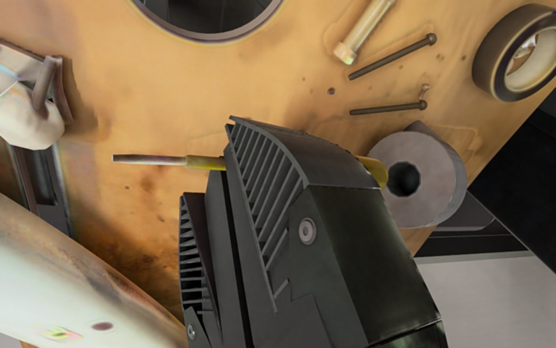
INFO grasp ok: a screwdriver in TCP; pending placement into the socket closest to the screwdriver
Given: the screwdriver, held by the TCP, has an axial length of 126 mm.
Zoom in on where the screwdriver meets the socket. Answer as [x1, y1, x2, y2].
[330, 130, 440, 240]
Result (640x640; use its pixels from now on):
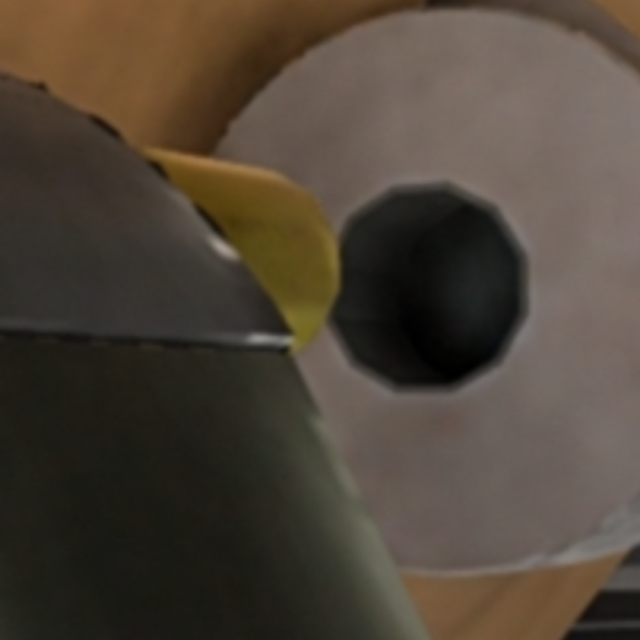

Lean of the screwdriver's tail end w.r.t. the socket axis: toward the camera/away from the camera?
Away

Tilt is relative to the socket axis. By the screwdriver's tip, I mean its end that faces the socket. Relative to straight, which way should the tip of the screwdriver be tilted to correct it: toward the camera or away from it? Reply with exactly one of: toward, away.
away

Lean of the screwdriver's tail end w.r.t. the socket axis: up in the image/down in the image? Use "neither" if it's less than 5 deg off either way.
neither

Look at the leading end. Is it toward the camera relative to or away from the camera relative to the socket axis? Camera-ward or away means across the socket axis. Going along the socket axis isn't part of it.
Toward

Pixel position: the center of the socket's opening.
(421, 288)

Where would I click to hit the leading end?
(262, 269)

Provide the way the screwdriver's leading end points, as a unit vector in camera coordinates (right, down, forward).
[0.79, 0.05, 0.61]

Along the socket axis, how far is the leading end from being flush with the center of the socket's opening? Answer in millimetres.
42 mm

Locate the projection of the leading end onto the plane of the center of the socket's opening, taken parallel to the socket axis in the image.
(462, 293)
